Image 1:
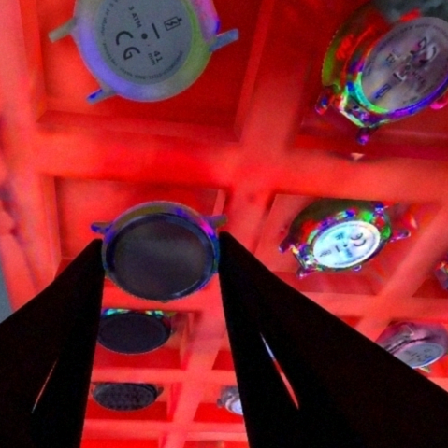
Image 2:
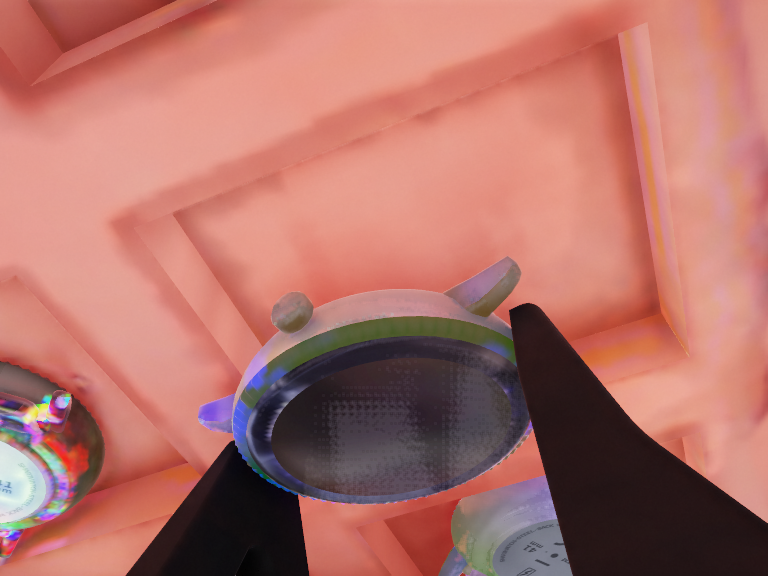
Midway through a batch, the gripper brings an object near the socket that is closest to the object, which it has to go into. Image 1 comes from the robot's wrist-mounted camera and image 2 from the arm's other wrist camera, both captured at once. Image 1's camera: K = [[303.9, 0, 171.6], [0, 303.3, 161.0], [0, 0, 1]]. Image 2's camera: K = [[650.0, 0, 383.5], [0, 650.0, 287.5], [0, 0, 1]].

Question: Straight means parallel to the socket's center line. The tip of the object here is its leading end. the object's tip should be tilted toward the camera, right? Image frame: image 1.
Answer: yes
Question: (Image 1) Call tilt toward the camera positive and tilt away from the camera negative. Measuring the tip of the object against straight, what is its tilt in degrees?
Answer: -8°
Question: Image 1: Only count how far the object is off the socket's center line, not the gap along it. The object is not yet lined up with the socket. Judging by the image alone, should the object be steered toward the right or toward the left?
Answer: Toward the left
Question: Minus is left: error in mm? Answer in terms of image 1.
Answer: 11.5 mm
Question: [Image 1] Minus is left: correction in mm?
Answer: -11.5 mm
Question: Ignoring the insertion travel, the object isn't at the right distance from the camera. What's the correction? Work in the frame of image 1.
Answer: Move it farther from the camera.
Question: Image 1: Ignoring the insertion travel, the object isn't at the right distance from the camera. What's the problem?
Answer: It's too close to the camera.
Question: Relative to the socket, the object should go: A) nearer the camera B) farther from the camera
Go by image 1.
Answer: B
